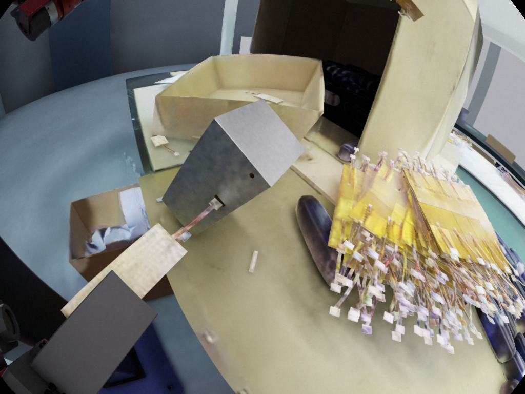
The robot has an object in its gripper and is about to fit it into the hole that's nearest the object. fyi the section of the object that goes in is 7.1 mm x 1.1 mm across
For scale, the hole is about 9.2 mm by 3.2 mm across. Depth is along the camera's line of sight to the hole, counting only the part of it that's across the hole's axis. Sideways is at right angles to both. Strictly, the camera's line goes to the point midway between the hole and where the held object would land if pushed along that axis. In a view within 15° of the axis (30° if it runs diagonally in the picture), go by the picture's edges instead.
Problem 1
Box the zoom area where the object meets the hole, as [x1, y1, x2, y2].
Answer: [180, 160, 280, 260]
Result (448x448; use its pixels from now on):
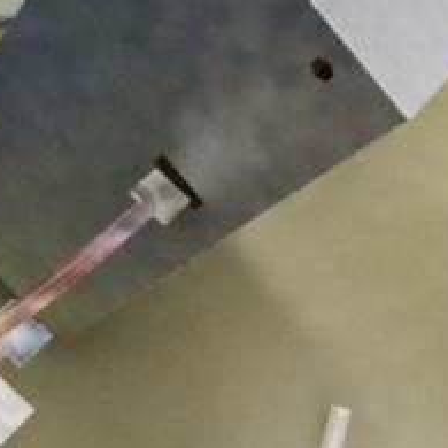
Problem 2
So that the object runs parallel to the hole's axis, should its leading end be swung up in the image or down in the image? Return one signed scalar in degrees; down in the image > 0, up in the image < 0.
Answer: -1
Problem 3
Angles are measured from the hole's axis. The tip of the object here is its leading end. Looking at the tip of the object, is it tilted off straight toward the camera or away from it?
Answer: Away
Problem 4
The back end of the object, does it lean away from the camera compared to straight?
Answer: No
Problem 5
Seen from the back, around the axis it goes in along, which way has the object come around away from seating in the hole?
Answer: Counterclockwise
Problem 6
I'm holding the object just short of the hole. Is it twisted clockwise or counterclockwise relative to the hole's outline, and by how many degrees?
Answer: Counterclockwise, 12 degrees.
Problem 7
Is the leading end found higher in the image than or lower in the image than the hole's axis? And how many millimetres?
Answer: Higher, 0.3 mm
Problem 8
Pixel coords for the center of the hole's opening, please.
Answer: (178, 182)
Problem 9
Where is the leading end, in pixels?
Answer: (172, 185)
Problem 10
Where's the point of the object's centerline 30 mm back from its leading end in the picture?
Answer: (37, 300)
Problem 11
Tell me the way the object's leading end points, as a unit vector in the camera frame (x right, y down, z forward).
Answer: [0.46, -0.48, 0.75]
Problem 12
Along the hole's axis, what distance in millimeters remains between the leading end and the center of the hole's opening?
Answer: 1.1 mm
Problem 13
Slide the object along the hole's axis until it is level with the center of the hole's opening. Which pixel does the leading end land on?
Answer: (177, 181)
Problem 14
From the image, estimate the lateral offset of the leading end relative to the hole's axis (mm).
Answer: 0.3 mm
